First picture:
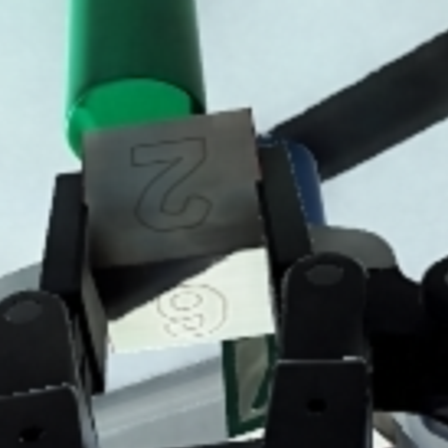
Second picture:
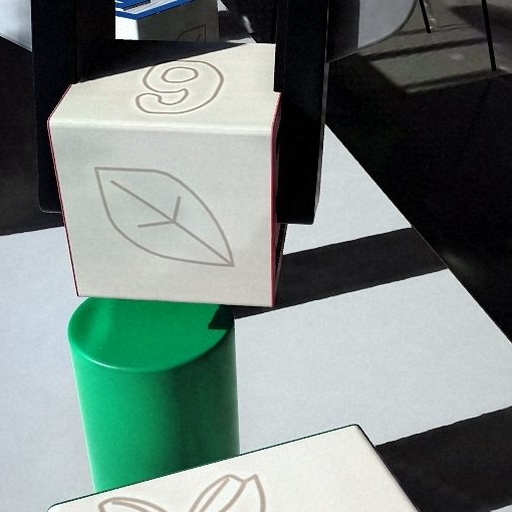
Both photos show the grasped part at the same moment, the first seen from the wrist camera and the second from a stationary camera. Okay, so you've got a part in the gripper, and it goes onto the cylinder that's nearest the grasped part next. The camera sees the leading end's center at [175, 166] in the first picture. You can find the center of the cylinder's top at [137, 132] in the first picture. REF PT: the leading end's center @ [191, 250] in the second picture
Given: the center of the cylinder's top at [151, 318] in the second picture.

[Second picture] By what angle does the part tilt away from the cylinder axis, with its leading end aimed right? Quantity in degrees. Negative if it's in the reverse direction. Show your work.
Leading end at [191, 250]
30 mm back along its center line: [179, 78]
If it were straight, that would be at [179, 71]
The difference has a component of 1.0 px left
At about 6.88 px/mm, that's 1.0 / 6.88 = 0.1 mm
Its tail end leans asin(0.1 / 30) = 0° that way
So: 0
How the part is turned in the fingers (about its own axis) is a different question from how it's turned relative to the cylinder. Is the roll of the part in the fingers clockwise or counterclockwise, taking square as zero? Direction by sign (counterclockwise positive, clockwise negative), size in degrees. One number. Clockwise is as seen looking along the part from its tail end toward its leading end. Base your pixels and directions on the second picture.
0
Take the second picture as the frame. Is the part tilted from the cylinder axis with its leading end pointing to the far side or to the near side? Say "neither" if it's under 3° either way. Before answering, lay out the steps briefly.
Leading end at [191, 250]
30 mm back along its center line: [179, 78]
If it were straight, that would be at [179, 71]
The difference has a component of 6.2 px to the near side
At about 2.24 px/mm, that's 6.2 / 2.24 = 2.8 mm
Its tail end leans asin(2.8 / 30) = 5° that way, so its leading end points to the far side
So: far side
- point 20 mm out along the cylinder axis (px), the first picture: [139, 208]
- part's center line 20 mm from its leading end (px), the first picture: [183, 255]
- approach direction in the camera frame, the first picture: [0.03, -0.67, 0.74]
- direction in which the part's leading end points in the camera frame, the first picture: [-0.01, -0.73, 0.68]
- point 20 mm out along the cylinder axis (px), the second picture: [141, 213]
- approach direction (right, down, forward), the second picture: [0.02, 0.83, 0.55]
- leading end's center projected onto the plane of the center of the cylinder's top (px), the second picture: [195, 313]
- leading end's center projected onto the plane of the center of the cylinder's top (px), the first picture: [172, 119]
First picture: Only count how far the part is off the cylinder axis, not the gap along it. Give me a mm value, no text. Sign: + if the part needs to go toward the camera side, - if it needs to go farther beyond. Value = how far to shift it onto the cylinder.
-2.9
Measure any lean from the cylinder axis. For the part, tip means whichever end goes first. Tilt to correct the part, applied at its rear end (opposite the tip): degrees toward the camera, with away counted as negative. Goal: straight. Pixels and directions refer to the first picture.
5°
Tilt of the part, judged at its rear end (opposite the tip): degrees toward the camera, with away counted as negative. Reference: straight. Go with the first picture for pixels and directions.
-5°
